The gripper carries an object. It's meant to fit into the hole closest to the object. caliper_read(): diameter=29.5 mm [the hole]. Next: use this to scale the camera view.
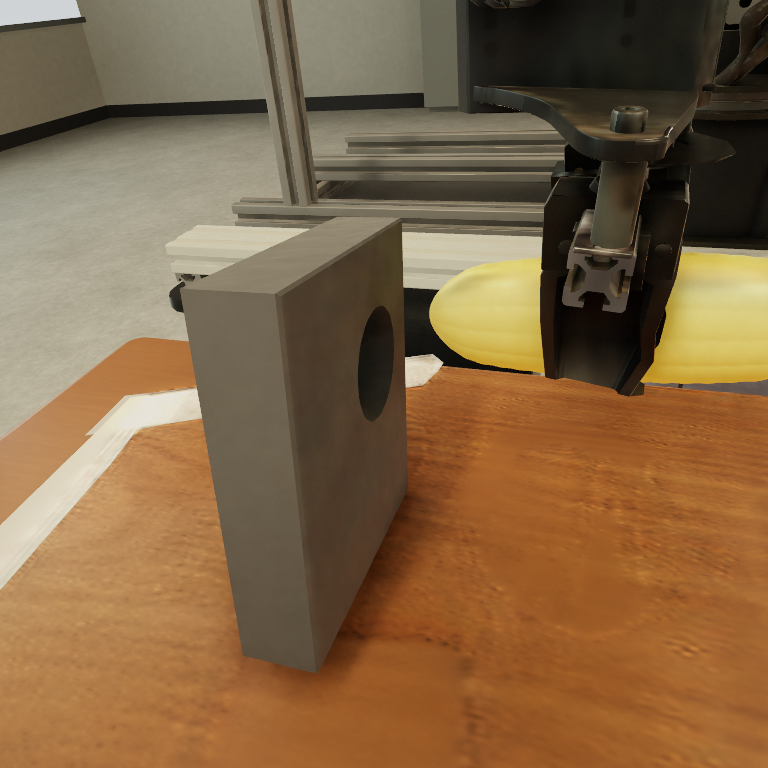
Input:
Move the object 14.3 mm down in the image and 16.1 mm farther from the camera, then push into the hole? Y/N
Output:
No. That move goes the wrong way. Tilt the object's back end 2.0 degrees down in the image and 3.3 degrees farther from the camera, pivoting on its leading end. Move the object 14.3 mm down in the image and 16.1 mm closer to the camera. Then guide it straight in.
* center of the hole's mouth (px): [377, 363]
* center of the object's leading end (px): [430, 312]
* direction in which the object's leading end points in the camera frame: [-0.94, -0.06, 0.34]
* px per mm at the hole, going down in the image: 3.9
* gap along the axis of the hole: 9.1 mm
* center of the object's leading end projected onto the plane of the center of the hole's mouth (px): [398, 310]
